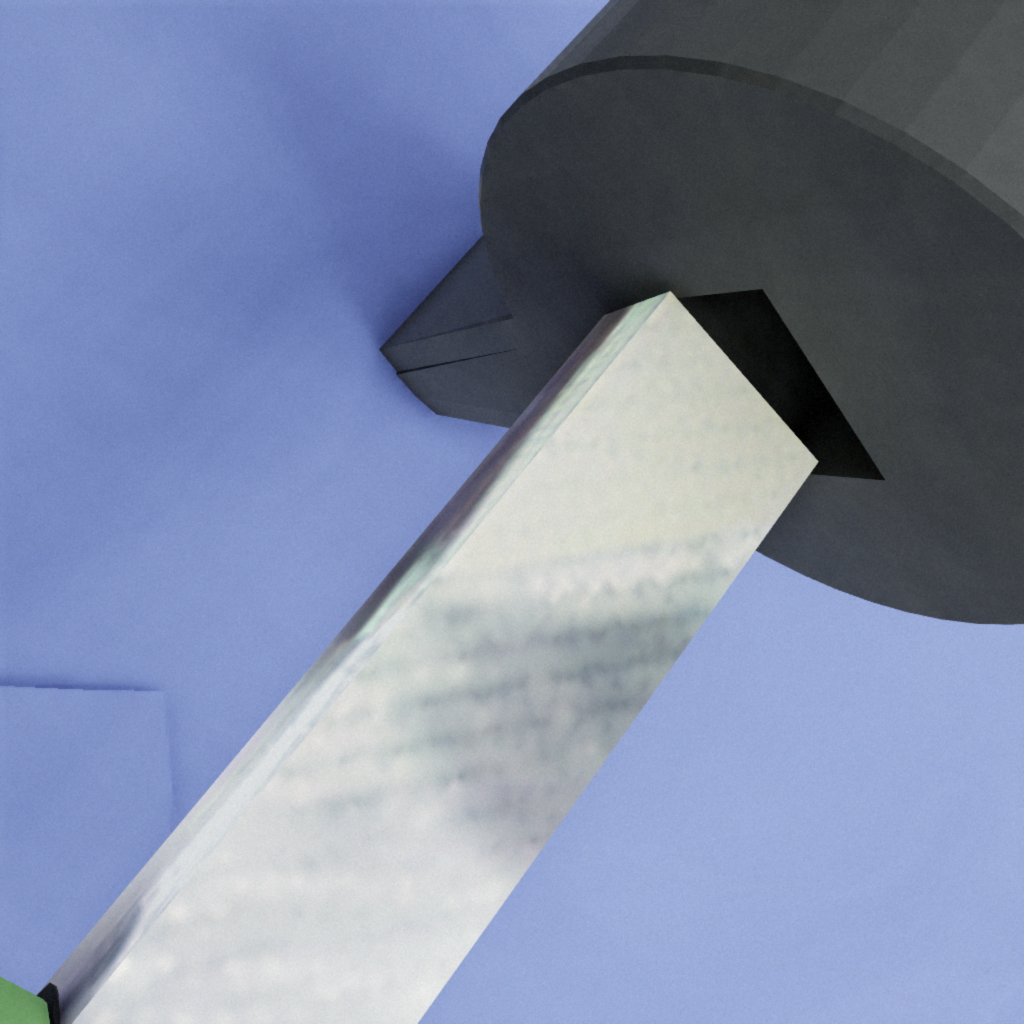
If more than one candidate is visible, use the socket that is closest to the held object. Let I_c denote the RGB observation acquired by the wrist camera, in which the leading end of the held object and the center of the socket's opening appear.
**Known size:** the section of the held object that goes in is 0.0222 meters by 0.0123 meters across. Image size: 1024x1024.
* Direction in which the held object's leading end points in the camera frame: [0.61, -0.74, 0.28]
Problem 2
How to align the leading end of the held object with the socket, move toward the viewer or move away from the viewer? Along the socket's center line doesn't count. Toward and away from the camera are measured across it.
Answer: Toward
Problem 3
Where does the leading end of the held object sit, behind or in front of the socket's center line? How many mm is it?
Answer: Behind, 5.5 mm
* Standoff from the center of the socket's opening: 0.4 mm
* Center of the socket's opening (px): (770, 390)
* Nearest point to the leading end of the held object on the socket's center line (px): (768, 393)
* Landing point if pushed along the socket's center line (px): (711, 383)
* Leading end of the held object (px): (709, 386)
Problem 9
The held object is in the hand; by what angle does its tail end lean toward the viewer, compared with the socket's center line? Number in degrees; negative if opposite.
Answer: -1
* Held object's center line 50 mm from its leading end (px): (375, 814)
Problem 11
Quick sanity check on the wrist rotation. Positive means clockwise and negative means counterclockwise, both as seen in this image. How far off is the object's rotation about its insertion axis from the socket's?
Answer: -10°
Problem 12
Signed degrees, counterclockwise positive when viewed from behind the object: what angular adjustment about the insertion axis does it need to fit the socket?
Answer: -10
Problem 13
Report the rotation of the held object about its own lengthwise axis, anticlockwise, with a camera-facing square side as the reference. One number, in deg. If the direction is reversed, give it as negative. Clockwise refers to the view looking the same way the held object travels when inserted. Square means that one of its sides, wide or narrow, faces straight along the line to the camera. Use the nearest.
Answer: -23
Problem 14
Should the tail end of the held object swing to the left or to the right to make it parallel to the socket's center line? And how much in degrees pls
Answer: 0 deg
